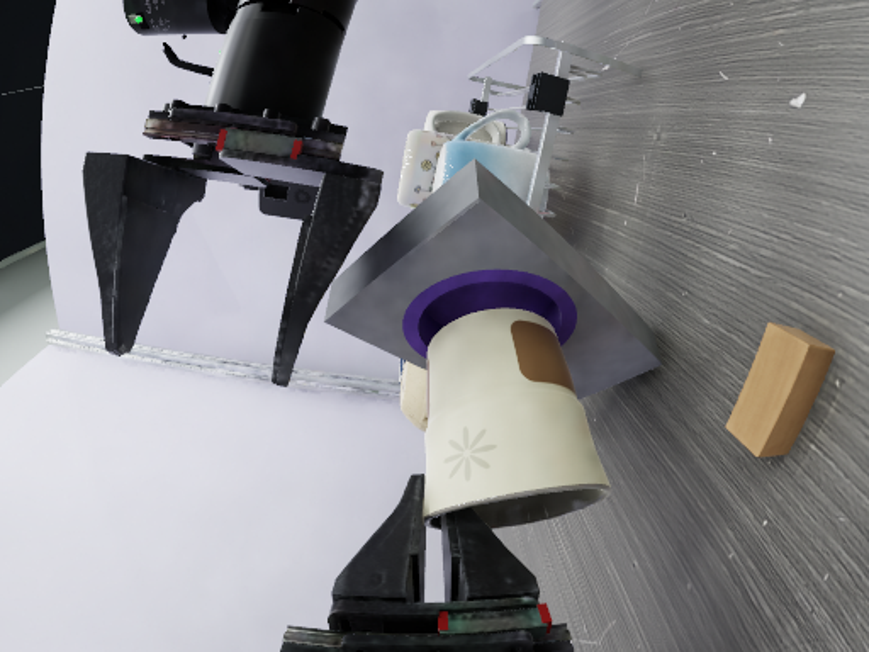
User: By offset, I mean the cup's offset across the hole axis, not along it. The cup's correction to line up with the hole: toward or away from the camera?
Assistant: Toward
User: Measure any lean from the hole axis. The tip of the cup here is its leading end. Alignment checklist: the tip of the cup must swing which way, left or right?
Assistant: right
